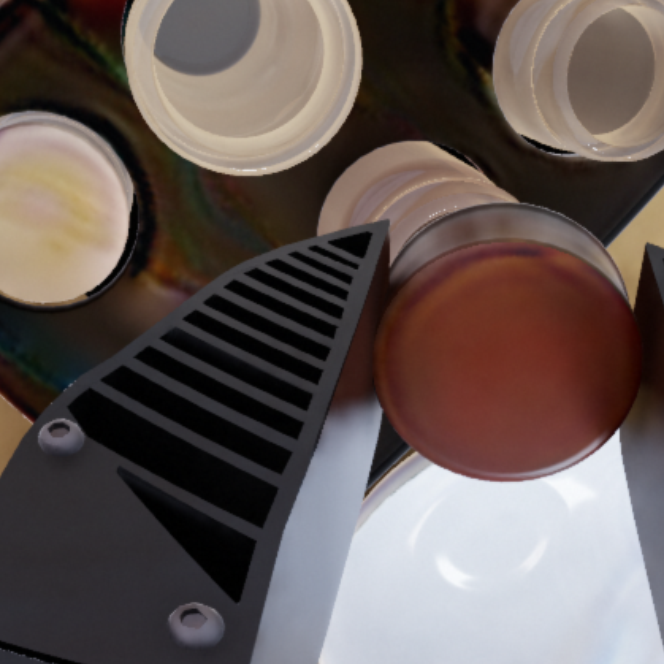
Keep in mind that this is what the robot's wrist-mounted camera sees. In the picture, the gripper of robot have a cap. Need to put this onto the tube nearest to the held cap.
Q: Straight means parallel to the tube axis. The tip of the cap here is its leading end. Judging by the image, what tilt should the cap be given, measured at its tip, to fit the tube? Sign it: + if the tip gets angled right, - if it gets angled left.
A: -19°

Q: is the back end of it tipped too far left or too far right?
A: left
